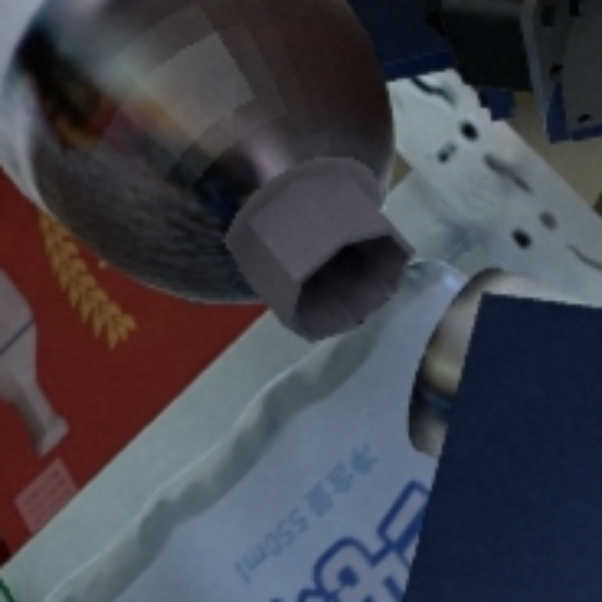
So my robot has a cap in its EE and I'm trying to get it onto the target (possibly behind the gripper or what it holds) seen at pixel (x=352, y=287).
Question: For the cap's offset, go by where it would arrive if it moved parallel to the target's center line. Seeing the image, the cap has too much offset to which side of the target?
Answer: The right
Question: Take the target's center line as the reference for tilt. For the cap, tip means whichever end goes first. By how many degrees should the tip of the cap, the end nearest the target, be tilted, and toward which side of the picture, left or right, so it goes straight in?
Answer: 24° to the right
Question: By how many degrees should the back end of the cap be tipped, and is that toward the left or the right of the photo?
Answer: 24°, toward the left.
